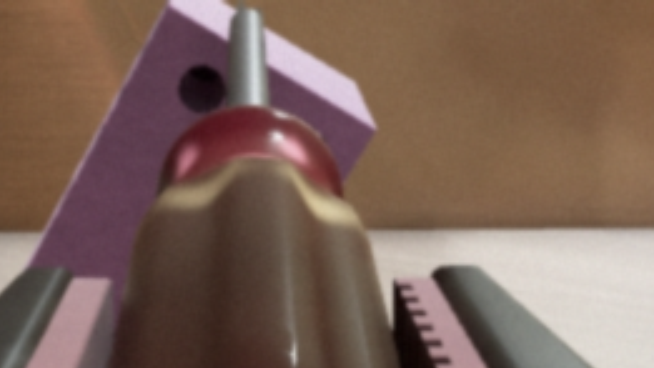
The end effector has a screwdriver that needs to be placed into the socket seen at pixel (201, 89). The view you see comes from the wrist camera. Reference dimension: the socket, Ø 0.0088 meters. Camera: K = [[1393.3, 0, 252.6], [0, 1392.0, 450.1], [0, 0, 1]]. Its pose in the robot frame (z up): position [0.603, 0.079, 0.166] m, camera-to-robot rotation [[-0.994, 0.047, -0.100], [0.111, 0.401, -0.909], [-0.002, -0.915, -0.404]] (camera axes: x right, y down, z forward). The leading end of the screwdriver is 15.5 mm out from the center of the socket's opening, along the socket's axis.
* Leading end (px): [246, 15]
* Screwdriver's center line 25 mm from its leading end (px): [247, 45]
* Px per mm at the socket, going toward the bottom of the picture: 5.4
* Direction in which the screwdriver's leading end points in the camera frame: [-0.01, -0.47, 0.88]
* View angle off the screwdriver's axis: 10°
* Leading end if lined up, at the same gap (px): [199, 104]
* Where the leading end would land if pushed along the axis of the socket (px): [246, 5]
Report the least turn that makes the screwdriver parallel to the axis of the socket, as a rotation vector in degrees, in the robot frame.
[4, 0, 0]
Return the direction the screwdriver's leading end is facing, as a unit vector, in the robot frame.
[-0.10, -0.99, 0.07]
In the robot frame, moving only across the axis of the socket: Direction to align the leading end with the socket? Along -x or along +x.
+x
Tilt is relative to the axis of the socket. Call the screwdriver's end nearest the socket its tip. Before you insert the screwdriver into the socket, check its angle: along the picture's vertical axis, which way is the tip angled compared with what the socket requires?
Up
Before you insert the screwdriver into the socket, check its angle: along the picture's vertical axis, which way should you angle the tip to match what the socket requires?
Down
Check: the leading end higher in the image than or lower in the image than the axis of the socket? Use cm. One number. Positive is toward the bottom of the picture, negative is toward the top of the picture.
-1.5
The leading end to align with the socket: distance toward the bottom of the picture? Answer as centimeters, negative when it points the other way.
1.5
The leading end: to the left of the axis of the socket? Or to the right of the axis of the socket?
Right
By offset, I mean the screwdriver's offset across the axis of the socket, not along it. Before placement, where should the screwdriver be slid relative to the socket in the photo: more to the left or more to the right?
It should be slid more to the left.
